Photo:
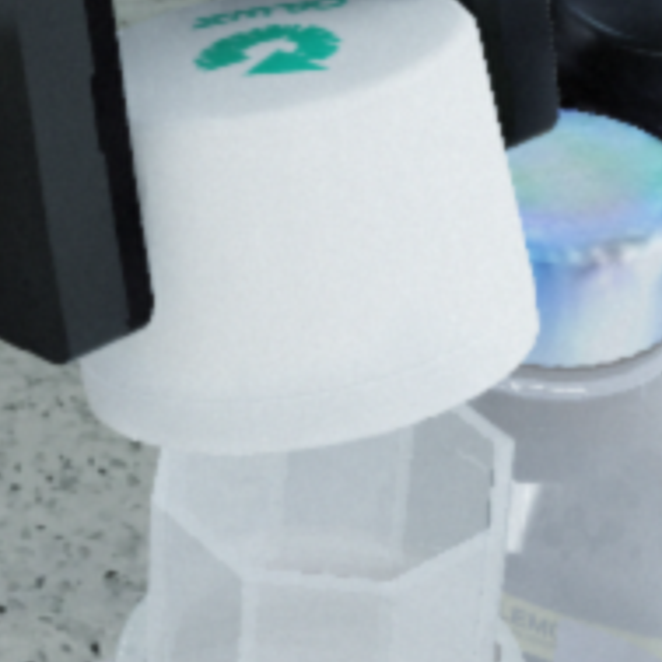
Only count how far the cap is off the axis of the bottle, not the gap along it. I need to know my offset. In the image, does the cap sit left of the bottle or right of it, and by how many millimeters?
Left of it, 2.3 mm
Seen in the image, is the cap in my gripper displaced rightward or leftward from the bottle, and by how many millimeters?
Leftward, 2.3 mm
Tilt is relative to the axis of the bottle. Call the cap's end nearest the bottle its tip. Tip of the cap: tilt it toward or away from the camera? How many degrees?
Away, 14.7°
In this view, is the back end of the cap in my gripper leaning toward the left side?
Yes
